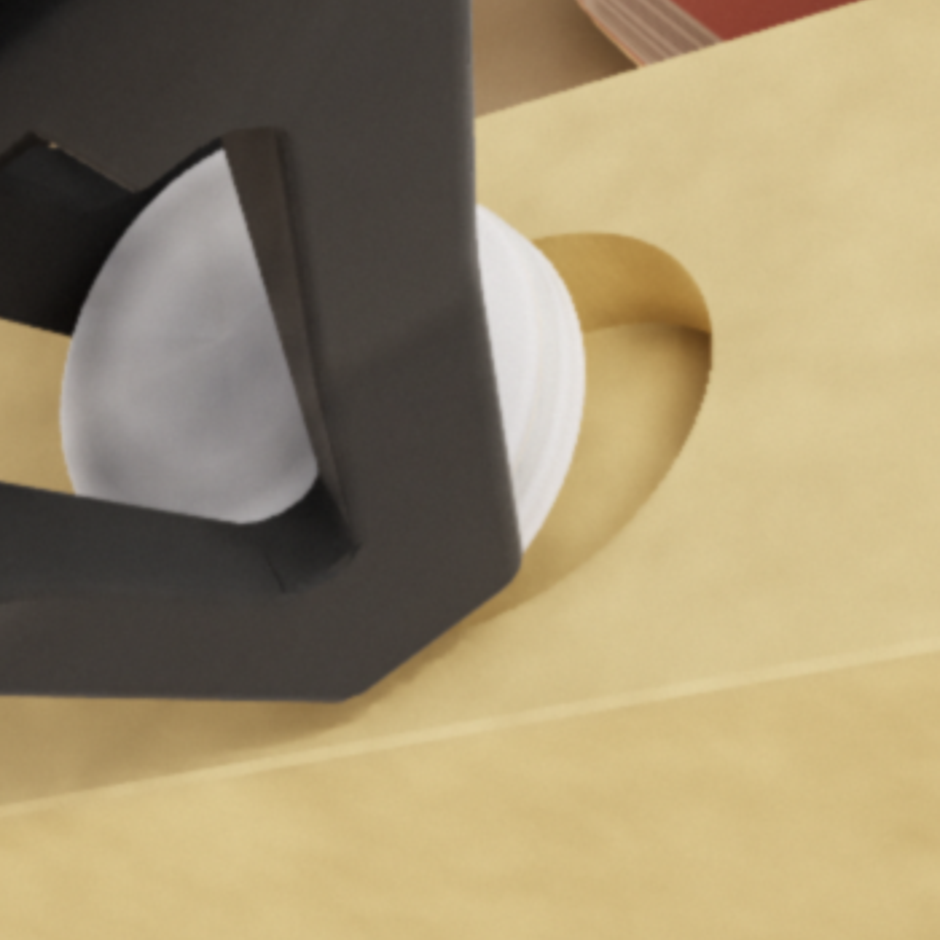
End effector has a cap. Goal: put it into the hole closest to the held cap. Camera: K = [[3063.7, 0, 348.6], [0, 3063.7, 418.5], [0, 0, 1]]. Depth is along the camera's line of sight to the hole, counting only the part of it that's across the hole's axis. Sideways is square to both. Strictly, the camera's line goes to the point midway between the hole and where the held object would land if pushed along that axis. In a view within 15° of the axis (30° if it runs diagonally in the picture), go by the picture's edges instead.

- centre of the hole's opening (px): (480,429)
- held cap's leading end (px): (388,431)
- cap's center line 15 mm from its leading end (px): (236,345)
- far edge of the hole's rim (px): (384,318)
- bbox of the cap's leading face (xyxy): [208, 213, 584, 658]
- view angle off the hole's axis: 53°
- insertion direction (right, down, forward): [0.53, 0.62, 0.58]
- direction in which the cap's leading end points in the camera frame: [0.61, 0.34, 0.71]
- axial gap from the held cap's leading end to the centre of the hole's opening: 7.1 mm
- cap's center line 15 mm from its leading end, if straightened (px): (258,278)
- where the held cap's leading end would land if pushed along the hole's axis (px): (446,498)
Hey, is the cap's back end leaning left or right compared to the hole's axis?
left
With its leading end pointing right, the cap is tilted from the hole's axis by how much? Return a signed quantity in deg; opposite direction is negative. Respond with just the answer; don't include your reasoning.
+14
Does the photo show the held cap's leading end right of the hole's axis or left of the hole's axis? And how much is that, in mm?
left, 4.6 mm
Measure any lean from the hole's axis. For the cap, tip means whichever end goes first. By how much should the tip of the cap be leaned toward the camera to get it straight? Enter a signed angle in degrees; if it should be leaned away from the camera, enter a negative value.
12°
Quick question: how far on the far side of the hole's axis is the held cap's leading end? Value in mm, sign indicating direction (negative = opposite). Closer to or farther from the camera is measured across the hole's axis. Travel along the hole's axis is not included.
-3.3
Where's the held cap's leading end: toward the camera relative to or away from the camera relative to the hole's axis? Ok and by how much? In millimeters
toward, 3.3 mm
